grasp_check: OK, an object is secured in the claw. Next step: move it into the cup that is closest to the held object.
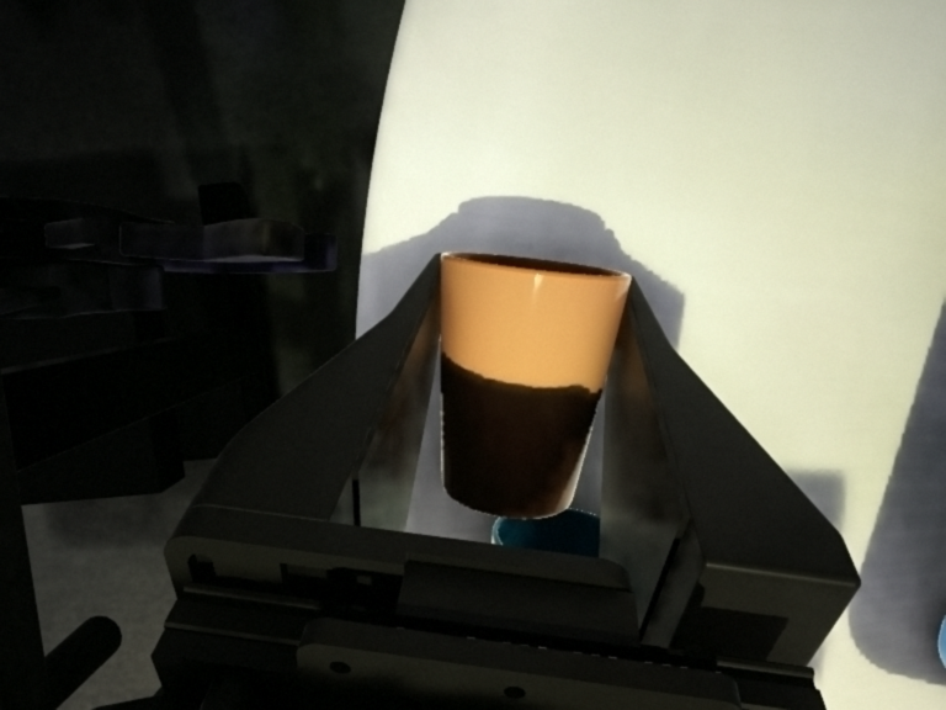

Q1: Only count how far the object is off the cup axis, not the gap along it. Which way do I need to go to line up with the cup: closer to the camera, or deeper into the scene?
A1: Deeper into the scene.

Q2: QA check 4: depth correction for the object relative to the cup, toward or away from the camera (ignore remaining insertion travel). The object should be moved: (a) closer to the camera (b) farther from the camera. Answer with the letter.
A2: b

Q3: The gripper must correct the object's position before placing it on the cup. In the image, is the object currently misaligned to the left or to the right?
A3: To the left

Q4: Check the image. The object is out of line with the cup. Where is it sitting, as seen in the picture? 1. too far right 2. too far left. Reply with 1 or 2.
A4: 2

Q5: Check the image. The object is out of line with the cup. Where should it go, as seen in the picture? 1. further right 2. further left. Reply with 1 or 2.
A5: 1
